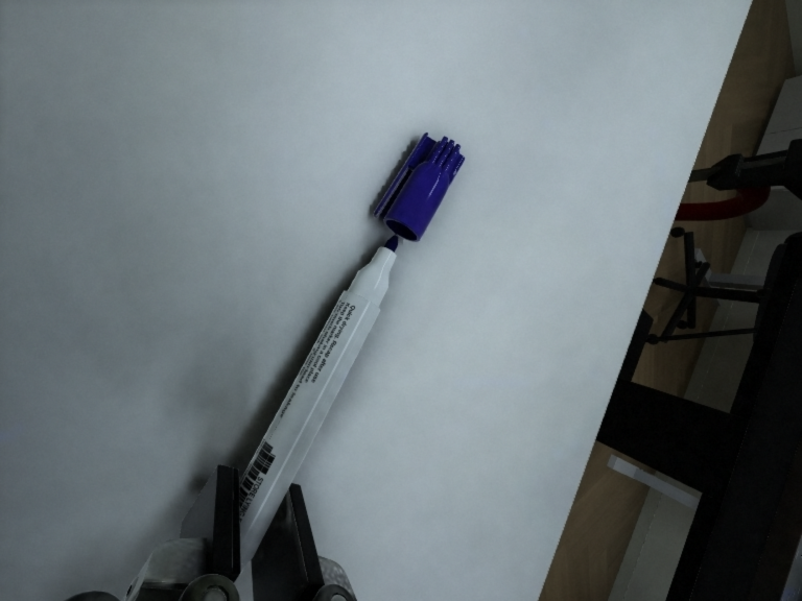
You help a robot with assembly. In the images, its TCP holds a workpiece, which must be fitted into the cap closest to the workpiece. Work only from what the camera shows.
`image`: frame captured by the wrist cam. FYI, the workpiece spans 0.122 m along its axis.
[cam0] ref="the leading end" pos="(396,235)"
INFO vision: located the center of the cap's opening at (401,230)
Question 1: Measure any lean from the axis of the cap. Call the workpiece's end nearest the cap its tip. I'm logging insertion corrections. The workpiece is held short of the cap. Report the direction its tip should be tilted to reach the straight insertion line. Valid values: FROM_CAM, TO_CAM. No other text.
TO_CAM

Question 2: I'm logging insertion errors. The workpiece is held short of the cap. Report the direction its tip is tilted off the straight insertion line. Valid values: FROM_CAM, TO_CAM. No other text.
FROM_CAM

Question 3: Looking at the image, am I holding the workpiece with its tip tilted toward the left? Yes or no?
Yes

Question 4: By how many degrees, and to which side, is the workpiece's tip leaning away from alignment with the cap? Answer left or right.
2 degrees, left

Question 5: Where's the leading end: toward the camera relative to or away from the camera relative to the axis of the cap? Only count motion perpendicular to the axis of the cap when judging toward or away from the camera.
Away

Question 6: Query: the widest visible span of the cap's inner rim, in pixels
35 px

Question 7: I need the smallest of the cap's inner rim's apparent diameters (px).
11 px

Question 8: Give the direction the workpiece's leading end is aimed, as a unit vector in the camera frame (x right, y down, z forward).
[0.44, -0.87, 0.22]

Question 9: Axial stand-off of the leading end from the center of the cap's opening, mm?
2.0 mm

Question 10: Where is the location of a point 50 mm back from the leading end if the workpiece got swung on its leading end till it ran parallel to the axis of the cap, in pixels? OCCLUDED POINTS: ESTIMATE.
(328,352)

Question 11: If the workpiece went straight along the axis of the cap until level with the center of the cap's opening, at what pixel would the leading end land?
(399,231)
